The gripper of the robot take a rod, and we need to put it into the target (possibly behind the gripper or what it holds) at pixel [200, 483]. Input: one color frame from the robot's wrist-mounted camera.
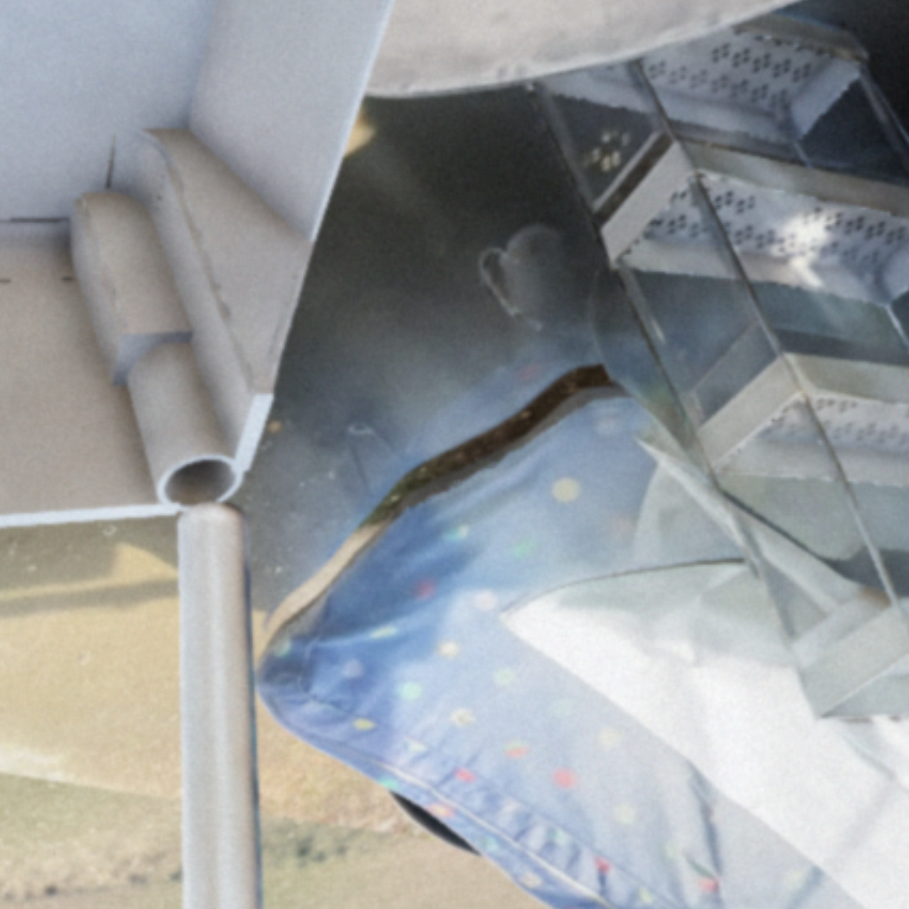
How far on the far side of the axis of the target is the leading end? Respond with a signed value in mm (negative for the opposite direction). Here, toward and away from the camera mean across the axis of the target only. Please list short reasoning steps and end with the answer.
Leading end at (213, 521), target at (200, 483)
Gap along the axis ≈ 8.6 mm
Pushed straight in, it lands at (203, 488)
Its miss has a component of 5.2 px away from the camera
Scale that way ≈ 2.87 px/mm
Offset = 5.2 / 2.87 = 1.8 mm
Answer: 1.8
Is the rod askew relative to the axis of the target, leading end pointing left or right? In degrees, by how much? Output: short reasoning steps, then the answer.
Leading end at (213, 521)
50 mm back along its center line: (219, 740)
If it were straight, that would be at (273, 734)
The difference has a component of 53.5 px left
At about 5.32 px/mm, that's 53.5 / 5.32 = 10.1 mm
Its tail end leans asin(10.1 / 50) = 12° that way, so its leading end points right
Answer: right, 12 degrees
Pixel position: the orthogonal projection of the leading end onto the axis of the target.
(209, 517)
